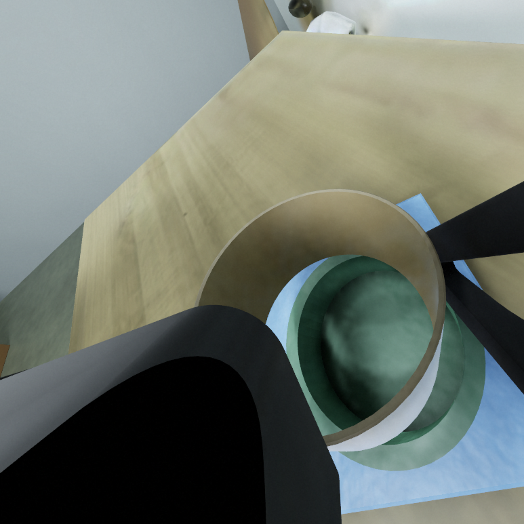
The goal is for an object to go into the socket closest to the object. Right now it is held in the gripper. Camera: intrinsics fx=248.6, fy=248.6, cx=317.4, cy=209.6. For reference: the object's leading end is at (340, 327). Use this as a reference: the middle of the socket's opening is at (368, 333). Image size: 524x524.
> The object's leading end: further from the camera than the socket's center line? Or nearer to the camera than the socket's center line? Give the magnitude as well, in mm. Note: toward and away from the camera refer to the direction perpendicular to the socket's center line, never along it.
further, 7.2 mm
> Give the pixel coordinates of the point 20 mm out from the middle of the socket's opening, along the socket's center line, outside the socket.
(355, 327)
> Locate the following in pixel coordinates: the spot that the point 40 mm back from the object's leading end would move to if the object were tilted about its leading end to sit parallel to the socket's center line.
(294, 311)
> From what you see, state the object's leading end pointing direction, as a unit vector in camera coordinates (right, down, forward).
[0.30, 0.67, 0.68]
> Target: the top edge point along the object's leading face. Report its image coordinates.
(367, 253)
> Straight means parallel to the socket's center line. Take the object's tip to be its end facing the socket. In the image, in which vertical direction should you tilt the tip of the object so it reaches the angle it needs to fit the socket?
Up
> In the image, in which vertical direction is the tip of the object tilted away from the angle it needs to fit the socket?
Down
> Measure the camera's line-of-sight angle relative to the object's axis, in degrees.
22.5°
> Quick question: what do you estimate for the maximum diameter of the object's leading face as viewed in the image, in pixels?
199 px
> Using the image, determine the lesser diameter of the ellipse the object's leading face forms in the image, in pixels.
179 px
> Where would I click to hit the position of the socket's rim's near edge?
(463, 369)
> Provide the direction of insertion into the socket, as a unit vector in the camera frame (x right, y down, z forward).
[0.45, 0.49, 0.75]
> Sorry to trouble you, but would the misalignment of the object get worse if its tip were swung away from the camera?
Yes
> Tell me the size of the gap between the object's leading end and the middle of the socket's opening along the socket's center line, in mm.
17.9 mm
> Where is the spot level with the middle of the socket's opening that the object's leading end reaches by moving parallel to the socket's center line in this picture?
(354, 332)
